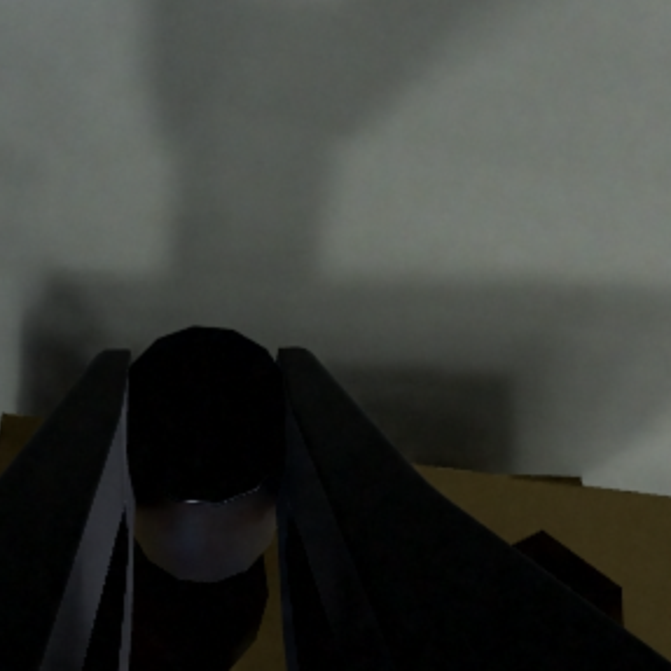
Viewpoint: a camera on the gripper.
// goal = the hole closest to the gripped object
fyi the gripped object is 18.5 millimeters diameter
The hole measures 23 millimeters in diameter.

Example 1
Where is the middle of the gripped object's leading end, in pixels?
(203, 501)
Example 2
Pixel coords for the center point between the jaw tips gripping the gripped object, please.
(204, 399)
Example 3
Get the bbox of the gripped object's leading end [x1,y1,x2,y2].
[127, 424, 280, 583]
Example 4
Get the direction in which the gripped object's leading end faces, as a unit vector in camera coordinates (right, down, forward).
[0.01, 0.47, 0.88]
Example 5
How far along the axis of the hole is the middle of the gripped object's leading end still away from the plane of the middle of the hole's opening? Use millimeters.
Unclear when looking along the axis: about 0 to 7 mm. A side view would settle it.
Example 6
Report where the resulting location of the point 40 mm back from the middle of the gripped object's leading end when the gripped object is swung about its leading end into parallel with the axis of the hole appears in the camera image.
(253, 438)
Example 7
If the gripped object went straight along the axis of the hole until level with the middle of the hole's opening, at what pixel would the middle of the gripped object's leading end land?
(201, 504)
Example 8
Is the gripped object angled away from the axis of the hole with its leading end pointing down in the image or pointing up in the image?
Down
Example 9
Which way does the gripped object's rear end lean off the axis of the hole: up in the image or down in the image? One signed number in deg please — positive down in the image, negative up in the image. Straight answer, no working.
-2
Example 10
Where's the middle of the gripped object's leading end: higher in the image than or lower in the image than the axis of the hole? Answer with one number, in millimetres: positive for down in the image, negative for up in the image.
-9.0
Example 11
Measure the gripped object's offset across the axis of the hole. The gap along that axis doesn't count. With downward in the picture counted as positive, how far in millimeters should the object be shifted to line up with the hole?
+9.0 mm
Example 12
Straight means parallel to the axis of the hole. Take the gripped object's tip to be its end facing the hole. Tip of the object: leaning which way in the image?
Right
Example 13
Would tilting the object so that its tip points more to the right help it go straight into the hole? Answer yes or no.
no
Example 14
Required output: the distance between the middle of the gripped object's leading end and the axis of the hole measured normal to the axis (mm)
9.6 mm
